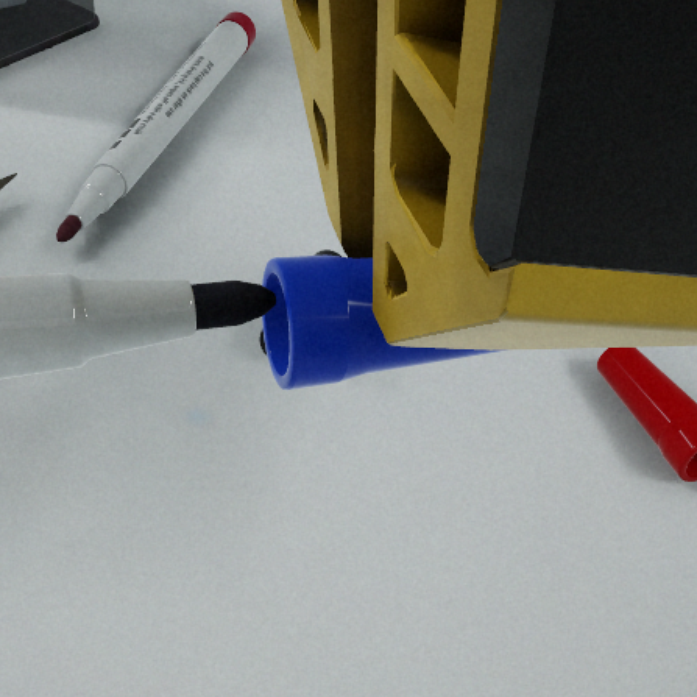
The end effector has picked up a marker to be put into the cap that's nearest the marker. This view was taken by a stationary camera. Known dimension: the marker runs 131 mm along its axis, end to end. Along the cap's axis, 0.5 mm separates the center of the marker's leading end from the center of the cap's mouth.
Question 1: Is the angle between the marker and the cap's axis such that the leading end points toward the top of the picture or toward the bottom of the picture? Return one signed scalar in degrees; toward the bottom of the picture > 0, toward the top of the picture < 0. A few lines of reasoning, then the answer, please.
Leading end at [275, 298]
20 mm back along its center line: [75, 320]
If it were straight, that would be at [74, 317]
The difference has a component of 2.7 px toward the bottom of the picture
At about 10.42 px/mm, that's 2.7 / 10.42 = 0.3 mm
Its rear end leans asin(0.3 / 20) = 1° that way, so its leading end points toward the top of the picture
Answer: -1

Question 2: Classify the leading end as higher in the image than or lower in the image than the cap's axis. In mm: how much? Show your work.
Leading end at [275, 298], cap at [275, 324]
Gap along the axis ≈ 0.5 mm
Pushed straight in, it lands at [280, 298]
Its miss has a component of 26.0 px toward the top of the picture
Scale that way ≈ 9.76 px/mm
Offset = 26.0 / 9.76 = 2.7 mm
Answer: 2.7 mm higher

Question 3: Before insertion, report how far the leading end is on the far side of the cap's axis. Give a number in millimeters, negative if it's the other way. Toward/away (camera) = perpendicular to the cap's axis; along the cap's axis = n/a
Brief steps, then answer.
Leading end at [275, 298], cap at [275, 324]
Gap along the axis ≈ 0.5 mm
Pushed straight in, it lands at [280, 298]
Its miss has a component of 7.0 px to the near side
Scale that way ≈ 2.21 px/mm
Offset = 7.0 / 2.21 = 3.2 mm
Answer: -3.2
